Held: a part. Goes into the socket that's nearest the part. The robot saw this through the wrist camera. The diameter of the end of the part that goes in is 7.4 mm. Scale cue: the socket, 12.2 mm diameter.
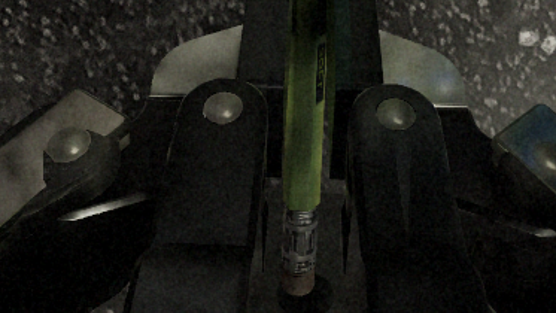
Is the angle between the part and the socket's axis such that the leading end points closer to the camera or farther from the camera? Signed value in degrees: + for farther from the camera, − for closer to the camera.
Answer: -4.6
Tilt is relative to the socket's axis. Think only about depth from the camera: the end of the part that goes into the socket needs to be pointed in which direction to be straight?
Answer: Away from the camera
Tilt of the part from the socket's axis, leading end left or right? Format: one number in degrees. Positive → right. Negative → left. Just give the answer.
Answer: +0.8
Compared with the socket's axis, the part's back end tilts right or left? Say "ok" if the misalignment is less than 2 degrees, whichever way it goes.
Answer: ok
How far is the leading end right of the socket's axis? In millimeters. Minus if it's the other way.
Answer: -1.7
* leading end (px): [297, 285]
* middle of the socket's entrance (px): [305, 294]
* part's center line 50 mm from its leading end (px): [307, 59]
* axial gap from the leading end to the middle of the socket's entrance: 1.9 mm
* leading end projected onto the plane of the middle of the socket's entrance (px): [297, 293]
